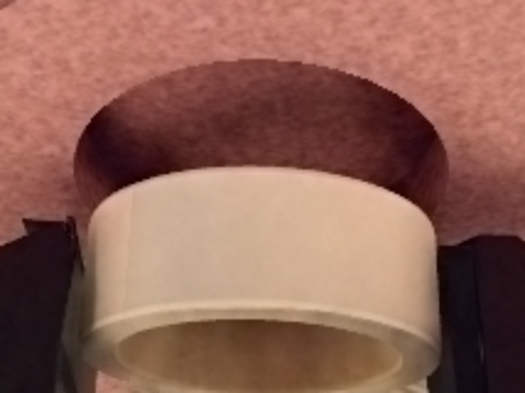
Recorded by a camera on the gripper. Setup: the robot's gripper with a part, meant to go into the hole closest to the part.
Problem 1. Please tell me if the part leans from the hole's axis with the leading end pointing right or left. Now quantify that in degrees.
right, 1°
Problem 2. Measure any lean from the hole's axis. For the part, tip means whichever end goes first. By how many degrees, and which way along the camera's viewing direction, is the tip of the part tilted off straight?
11° toward the camera
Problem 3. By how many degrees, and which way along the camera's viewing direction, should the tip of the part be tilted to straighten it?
11° away from the camera
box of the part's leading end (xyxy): [90, 163, 433, 287]
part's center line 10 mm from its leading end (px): (259, 316)
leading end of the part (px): (261, 233)
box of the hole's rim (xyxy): [73, 60, 448, 275]
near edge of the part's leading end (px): (261, 162)
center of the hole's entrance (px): (260, 180)
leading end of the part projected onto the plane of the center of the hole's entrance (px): (261, 194)
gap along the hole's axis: 5.5 mm
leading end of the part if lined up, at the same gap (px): (260, 220)
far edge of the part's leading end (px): (262, 287)
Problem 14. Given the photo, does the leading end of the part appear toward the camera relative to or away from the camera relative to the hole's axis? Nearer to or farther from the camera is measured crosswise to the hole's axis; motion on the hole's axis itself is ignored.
away
